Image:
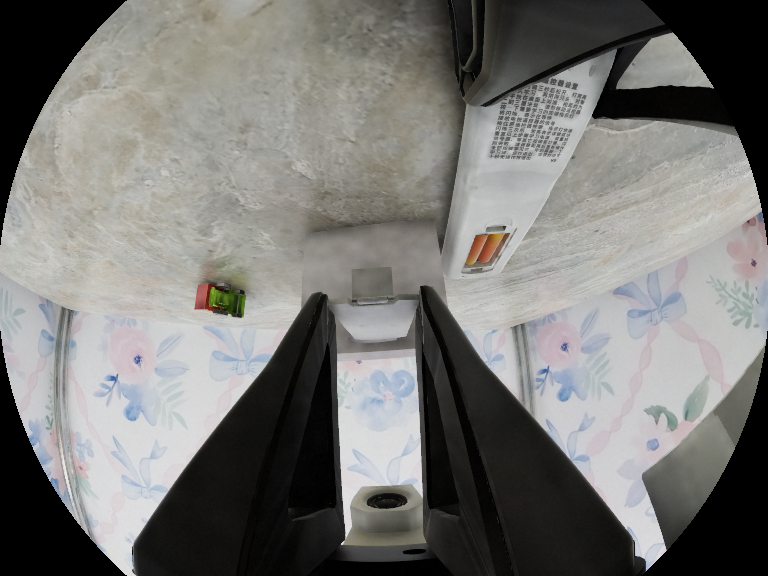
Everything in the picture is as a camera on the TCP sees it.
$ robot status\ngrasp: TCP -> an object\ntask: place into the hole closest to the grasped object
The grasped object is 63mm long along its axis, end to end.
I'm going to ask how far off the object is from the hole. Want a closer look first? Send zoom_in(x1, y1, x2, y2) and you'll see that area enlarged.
zoom_in(300, 230, 440, 370)
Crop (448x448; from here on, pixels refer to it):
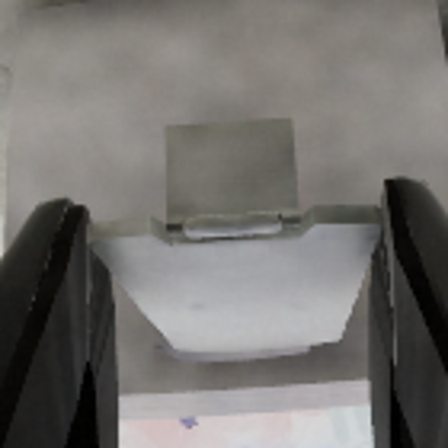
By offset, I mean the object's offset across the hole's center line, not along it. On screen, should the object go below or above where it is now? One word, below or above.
above
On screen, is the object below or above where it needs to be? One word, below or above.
below
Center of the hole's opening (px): (229, 348)
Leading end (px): (257, 341)
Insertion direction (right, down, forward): [0.12, 0.32, 0.94]
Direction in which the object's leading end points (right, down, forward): [0.02, 0.34, 0.94]
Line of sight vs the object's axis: 9°
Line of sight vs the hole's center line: 12°
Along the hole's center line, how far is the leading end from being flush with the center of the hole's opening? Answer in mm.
Hard to tell when looking along the axis: probably 1 to 16 mm. A side view would settle it.
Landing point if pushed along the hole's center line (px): (267, 353)
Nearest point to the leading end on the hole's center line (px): (215, 336)
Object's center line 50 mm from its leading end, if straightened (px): (187, 266)
